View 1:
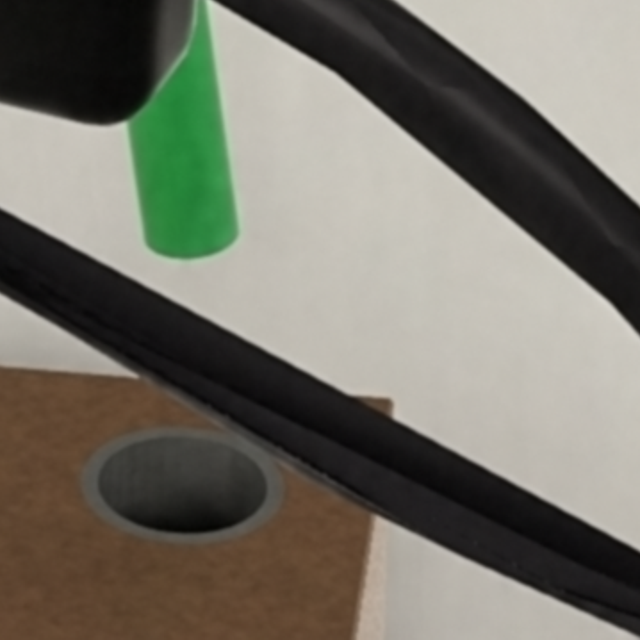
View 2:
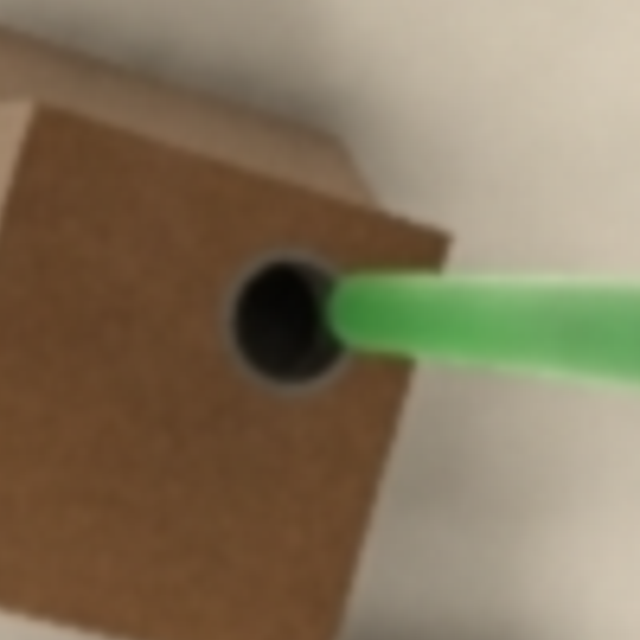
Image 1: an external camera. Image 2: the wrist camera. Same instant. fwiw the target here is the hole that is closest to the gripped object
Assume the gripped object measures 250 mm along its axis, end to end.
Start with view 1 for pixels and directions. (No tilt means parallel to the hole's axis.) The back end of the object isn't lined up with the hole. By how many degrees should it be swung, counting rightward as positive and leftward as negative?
+7°
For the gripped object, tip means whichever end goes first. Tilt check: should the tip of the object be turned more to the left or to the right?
left
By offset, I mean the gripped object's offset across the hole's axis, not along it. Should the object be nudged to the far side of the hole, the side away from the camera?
No
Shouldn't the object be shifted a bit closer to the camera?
Yes
